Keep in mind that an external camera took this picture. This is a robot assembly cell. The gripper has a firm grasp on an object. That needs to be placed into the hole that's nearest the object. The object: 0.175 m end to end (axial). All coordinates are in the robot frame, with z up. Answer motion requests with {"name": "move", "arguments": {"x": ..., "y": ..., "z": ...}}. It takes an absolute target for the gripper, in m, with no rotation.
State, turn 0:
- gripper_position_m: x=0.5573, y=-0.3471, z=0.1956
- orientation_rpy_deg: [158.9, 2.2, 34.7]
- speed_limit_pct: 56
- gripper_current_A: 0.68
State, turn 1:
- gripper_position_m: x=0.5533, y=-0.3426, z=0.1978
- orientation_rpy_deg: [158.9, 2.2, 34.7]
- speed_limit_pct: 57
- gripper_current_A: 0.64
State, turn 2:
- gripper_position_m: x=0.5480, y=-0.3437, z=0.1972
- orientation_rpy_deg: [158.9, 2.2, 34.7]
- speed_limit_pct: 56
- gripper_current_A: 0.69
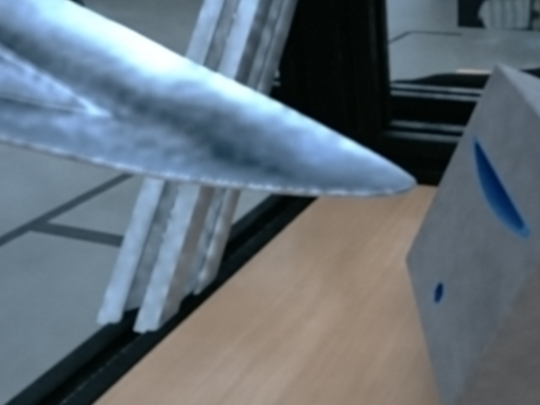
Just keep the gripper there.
{"name": "move", "arguments": {"x": 0.5480, "y": -0.3437, "z": 0.1972}}

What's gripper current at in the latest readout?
0.69 A
